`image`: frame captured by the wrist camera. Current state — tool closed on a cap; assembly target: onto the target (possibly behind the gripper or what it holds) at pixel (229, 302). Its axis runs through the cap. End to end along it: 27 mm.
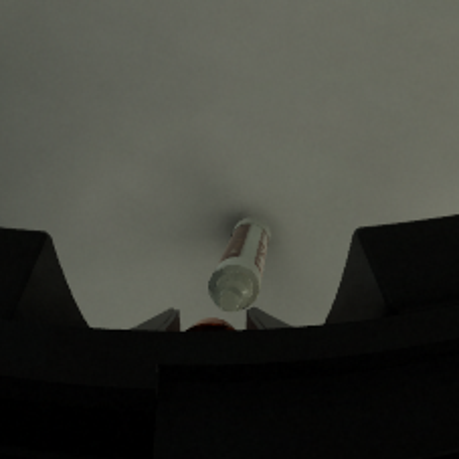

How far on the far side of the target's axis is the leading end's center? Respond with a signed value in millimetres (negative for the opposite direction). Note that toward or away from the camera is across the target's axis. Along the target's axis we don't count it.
5.4
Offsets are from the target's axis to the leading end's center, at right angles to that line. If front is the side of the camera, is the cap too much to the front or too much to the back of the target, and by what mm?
Too much to the back, 5.4 mm.
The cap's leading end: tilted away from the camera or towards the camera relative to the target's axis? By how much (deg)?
Hard to tell from this view: probably between 19° towards and 13° away. A closer look or another angle would help.
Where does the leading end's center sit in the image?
(213, 342)
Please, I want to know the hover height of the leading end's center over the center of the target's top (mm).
22.9 mm
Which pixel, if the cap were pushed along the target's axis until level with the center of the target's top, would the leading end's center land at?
(220, 316)
